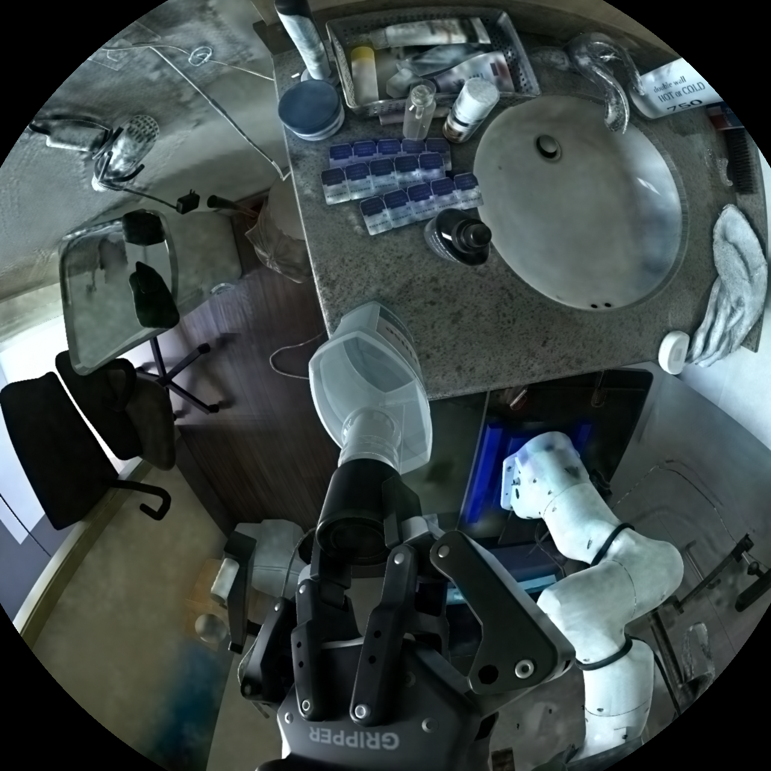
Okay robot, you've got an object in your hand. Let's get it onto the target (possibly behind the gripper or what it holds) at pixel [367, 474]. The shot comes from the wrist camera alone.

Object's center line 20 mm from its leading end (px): (363, 512)
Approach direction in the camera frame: [0.02, -0.43, 0.90]
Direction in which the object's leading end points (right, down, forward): [0.04, -0.37, 0.93]
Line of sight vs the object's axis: 41°
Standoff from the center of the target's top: 9.3 mm
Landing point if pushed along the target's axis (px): (368, 476)

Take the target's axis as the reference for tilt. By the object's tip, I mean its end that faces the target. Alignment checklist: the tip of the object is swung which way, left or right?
right

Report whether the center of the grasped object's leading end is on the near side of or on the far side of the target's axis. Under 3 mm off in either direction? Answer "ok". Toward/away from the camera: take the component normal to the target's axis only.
ok

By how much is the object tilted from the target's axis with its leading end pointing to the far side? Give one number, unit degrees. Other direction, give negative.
4
